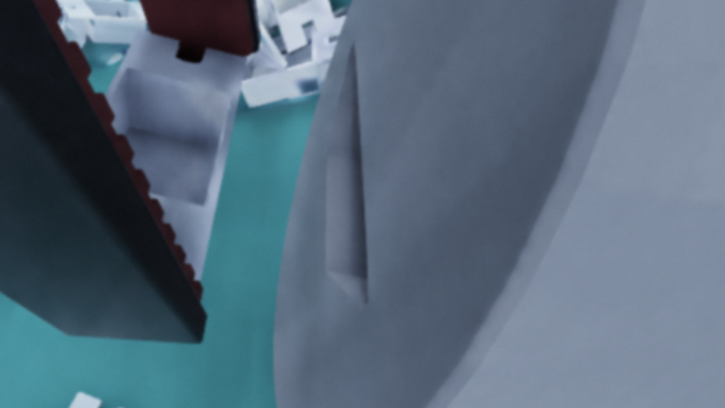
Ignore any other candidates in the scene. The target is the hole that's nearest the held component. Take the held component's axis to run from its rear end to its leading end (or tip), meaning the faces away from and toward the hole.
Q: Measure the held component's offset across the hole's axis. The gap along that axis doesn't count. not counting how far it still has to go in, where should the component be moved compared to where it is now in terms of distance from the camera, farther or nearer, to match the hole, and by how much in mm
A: nearer, 5.9 mm
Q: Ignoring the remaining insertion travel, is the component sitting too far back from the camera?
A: Yes.
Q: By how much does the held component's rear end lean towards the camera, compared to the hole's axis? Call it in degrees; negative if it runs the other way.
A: +1
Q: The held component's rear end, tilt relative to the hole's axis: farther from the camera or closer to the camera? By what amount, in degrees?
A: 1° closer
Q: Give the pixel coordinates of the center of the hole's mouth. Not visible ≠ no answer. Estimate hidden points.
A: (341, 173)
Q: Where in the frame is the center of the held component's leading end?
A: (223, 174)
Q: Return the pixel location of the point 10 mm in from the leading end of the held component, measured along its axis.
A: (173, 164)
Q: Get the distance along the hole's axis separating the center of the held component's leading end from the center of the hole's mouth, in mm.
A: 20.6
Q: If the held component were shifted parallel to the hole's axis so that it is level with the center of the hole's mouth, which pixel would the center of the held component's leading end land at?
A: (328, 193)
